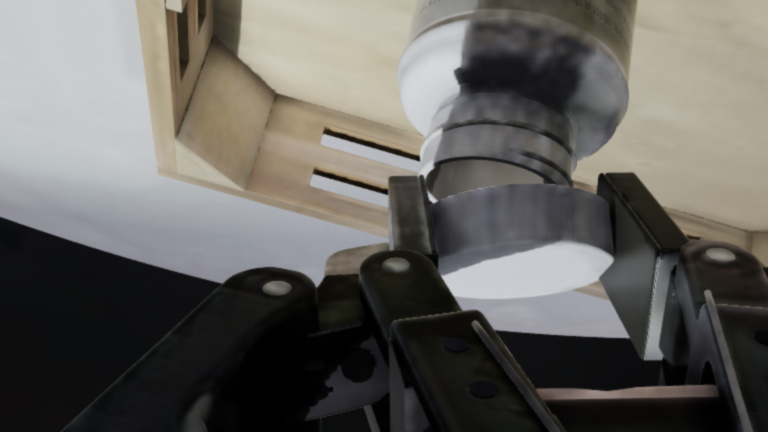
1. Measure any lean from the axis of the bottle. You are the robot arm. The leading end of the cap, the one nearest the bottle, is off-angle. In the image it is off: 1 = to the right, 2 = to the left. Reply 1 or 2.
2
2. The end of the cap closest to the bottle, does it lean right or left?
It leans left.
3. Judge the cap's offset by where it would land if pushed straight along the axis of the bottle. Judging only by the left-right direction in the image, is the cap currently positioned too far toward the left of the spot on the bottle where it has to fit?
No
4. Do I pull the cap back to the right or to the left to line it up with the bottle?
left
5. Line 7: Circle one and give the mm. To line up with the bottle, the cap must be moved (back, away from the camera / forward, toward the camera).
Back, away from the camera, 17.6 mm
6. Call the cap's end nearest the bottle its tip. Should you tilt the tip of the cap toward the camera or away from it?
away
